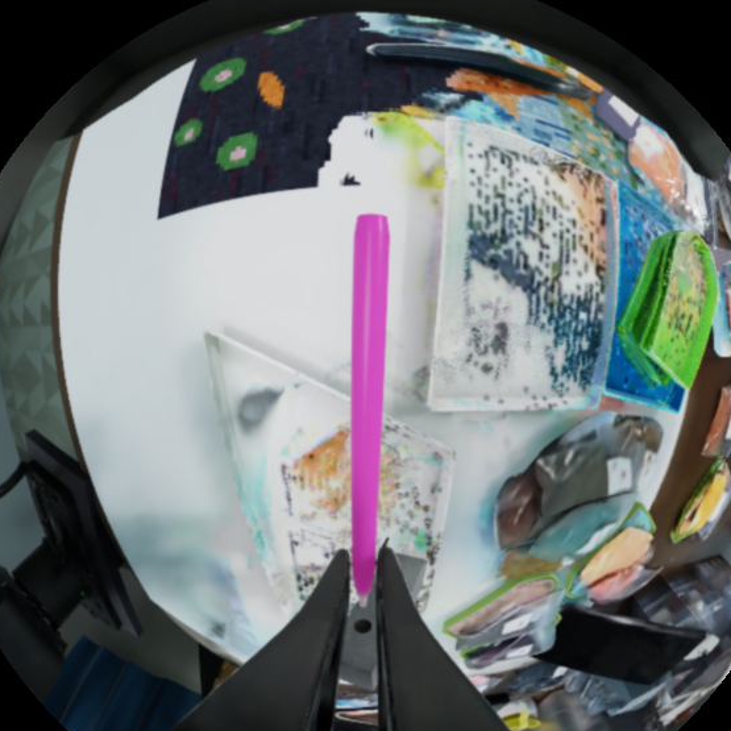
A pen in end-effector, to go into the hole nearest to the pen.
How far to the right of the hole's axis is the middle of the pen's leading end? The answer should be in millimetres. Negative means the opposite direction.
+0.7
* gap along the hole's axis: 9.7 mm
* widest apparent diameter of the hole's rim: 18 px
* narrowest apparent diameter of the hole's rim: 14 px

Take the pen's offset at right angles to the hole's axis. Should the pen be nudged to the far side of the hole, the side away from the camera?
No

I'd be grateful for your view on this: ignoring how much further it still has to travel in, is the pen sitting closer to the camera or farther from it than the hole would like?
farther
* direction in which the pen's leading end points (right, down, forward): [-0.03, 0.92, 0.39]

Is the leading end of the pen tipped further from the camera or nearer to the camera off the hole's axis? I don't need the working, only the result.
further

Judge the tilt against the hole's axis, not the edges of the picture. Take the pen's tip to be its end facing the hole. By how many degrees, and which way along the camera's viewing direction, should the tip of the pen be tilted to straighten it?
6° toward the camera
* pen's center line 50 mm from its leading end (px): (364, 510)
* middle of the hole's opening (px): (362, 626)
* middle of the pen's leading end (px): (362, 604)
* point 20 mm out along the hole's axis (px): (360, 596)

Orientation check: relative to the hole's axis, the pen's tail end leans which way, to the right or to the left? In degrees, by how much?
right, 2 deg

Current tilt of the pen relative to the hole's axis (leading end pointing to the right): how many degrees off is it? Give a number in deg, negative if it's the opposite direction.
-2
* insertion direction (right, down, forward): [0.02, 0.96, 0.29]
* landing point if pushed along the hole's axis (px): (363, 617)
